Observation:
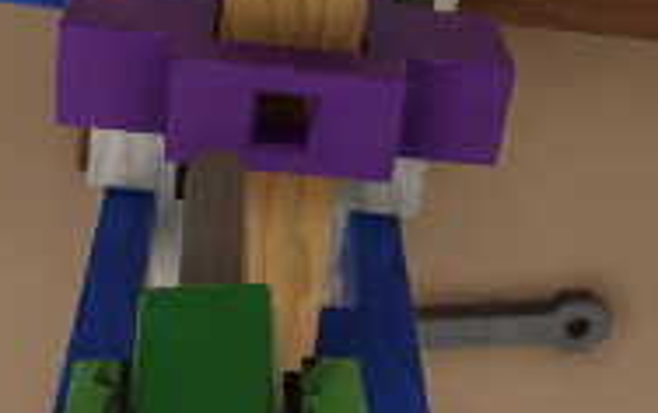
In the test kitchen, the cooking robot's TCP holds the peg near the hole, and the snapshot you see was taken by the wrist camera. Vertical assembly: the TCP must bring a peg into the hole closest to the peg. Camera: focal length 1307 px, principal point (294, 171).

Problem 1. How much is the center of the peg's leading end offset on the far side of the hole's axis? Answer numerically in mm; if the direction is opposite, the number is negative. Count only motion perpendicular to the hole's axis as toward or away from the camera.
-2.7

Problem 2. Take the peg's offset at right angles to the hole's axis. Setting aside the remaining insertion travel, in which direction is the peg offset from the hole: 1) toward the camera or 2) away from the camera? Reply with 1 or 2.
1

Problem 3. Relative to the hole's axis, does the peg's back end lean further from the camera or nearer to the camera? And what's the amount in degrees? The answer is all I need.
further, 15°

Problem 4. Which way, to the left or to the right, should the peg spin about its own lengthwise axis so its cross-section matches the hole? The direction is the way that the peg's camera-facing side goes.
right

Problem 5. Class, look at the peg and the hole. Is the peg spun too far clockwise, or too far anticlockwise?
anticlockwise

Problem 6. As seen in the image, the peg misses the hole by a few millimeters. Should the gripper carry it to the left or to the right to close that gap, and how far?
To the right, 9.2 mm

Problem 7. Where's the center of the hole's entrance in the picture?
(284, 122)

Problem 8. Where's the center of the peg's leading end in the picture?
(219, 163)

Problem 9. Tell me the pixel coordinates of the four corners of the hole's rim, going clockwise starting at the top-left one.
(256, 92), (318, 98), (310, 152), (250, 146)

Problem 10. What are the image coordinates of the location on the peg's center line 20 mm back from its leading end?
(214, 270)

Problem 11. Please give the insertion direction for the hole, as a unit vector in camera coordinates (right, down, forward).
[-0.01, -0.48, 0.88]

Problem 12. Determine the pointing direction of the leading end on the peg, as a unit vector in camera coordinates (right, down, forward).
[-0.01, -0.70, 0.72]

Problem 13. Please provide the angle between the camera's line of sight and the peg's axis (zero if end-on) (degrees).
44°

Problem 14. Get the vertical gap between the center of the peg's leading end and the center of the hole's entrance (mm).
18.8 mm

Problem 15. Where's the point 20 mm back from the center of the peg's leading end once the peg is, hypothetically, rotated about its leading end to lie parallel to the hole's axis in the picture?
(212, 239)

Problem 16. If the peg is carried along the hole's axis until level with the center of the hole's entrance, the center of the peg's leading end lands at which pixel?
(224, 104)
